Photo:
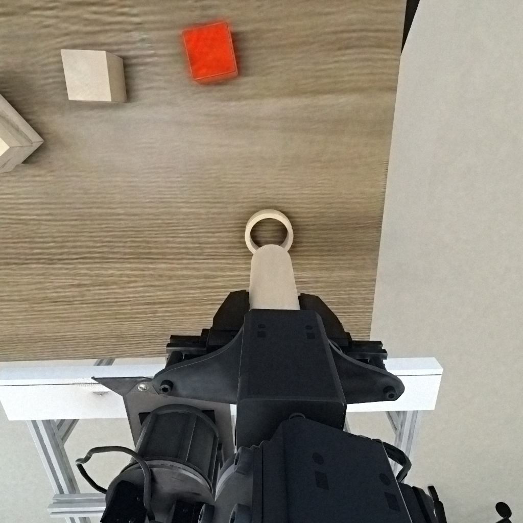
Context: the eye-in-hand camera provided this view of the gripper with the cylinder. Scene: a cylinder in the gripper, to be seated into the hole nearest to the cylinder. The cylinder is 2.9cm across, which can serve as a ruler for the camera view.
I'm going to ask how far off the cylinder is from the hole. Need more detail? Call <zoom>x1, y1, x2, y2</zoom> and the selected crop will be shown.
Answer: <zoom>180, 180, 340, 340</zoom>
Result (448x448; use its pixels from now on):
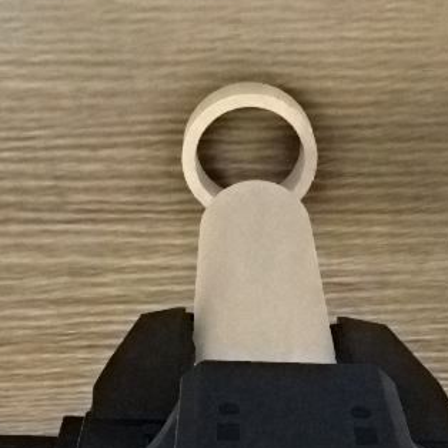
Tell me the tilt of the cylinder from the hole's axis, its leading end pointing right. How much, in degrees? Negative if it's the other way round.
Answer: 1
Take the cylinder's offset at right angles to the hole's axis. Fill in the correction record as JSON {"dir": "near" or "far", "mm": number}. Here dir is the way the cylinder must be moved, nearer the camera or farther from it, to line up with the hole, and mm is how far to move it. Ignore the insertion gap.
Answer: {"dir": "near", "mm": 5}
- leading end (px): (255, 231)
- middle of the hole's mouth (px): (249, 160)
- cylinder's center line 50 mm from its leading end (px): (260, 326)
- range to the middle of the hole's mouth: 28.6 cm
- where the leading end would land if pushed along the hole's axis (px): (250, 177)
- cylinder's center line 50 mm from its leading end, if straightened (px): (263, 323)
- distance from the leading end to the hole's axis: 0.005 m
